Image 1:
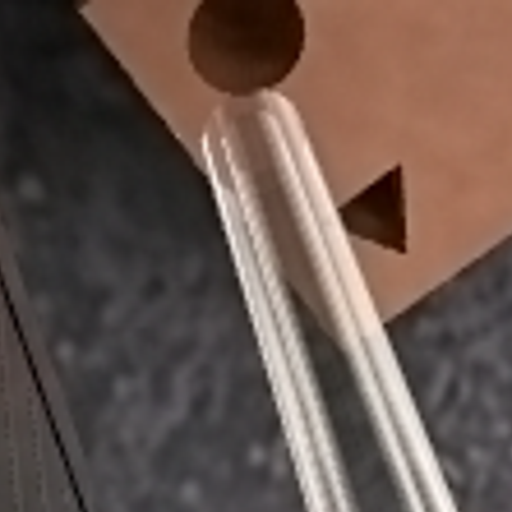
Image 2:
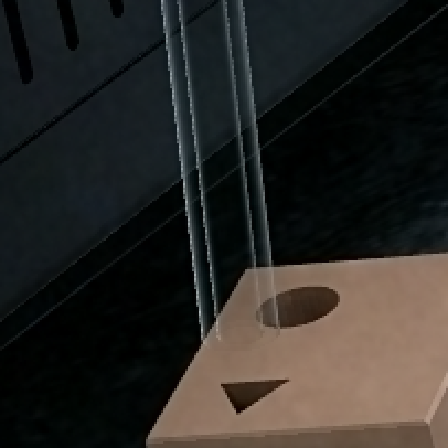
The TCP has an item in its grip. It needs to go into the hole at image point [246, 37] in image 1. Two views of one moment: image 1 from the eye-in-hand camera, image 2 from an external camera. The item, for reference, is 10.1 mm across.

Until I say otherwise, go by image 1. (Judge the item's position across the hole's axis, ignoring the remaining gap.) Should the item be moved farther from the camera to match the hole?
No
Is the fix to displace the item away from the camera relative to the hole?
No
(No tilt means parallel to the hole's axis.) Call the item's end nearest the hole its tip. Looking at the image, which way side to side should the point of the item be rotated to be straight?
Right
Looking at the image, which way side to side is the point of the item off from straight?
Left
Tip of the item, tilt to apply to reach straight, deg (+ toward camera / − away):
7°
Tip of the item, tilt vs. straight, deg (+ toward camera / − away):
-7°
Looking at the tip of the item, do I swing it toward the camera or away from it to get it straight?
Toward
